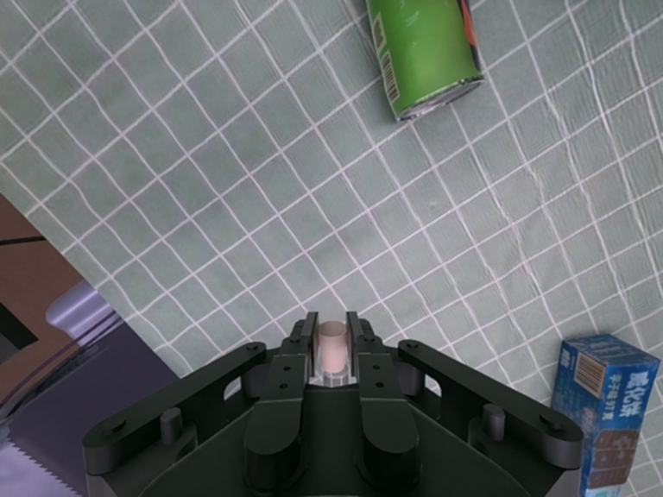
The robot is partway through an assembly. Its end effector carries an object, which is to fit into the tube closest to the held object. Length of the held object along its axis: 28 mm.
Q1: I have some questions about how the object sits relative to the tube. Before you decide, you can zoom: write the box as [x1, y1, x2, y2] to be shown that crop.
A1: [280, 300, 380, 400]
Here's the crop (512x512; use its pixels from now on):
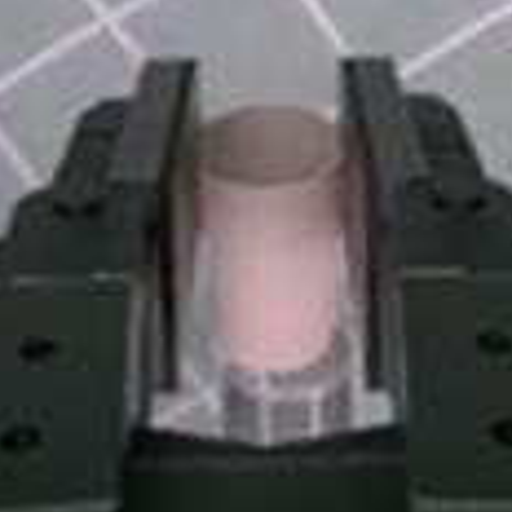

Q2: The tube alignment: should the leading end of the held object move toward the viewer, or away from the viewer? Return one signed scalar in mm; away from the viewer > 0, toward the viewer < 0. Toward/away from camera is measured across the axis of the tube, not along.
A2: 0.2
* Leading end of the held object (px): x=273, y=331
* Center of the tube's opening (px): x=287, y=335
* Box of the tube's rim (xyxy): [222, 289, 353, 386]
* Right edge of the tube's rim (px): x=353, y=333
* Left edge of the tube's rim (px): x=221, y=336
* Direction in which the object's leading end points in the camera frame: [0.02, 0.97, 0.25]
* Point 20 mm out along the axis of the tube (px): x=285, y=203
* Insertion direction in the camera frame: [0.02, 0.96, 0.26]
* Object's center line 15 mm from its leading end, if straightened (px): x=271, y=232
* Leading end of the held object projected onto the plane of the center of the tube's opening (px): x=274, y=336
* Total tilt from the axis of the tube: 1°
